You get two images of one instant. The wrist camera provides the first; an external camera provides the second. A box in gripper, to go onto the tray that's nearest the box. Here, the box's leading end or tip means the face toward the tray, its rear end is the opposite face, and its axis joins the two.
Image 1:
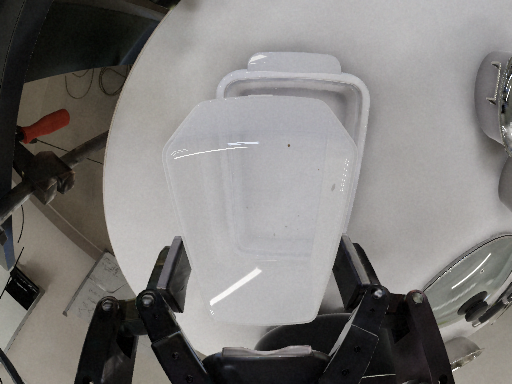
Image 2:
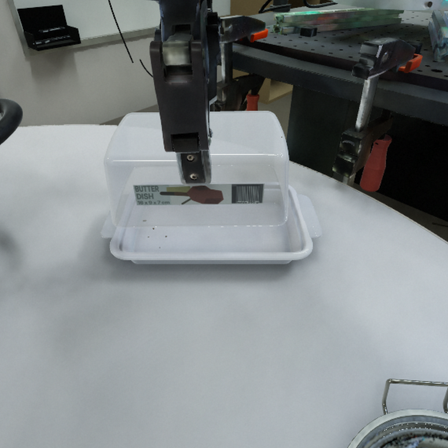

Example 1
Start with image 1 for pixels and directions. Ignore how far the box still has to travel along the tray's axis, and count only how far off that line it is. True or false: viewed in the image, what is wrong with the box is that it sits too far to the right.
False
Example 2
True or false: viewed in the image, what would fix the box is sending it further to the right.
True
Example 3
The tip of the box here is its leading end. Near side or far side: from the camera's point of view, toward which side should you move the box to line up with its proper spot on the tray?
Near side
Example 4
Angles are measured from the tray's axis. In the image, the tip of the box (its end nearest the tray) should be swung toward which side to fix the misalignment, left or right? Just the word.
right
